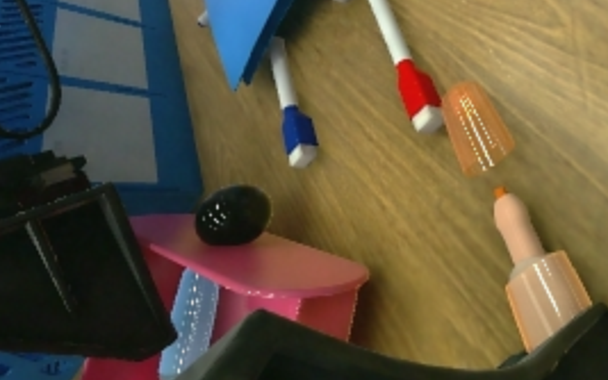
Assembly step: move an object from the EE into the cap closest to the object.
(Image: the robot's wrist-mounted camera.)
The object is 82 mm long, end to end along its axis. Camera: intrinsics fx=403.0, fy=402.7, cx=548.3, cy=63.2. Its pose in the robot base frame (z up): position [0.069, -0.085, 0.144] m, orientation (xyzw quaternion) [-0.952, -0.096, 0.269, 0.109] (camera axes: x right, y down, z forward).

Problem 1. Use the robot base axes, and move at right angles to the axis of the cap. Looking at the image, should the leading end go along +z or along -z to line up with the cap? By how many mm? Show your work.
Move right ≈ 1.6 mm, along [0.56, 0.65, -0.52]
Move to the far side ≈ -2.6 mm, along [-0.34, -0.39, -0.86]
z: 1.6 × -0.52 + -2.6 × -0.86 = 1.4 mm
=> 1.4 mm +z
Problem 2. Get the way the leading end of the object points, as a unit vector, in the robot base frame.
[-0.75, 0.66, -0.04]
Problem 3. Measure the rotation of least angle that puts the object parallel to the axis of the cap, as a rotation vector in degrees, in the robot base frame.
[2, 2, 0]
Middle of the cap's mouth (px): (489, 159)
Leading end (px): (498, 187)
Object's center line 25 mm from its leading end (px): (524, 246)
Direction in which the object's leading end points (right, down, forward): [-0.45, -0.71, 0.54]
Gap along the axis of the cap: 11.1 mm
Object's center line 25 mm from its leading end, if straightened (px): (526, 246)
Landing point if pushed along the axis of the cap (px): (487, 163)
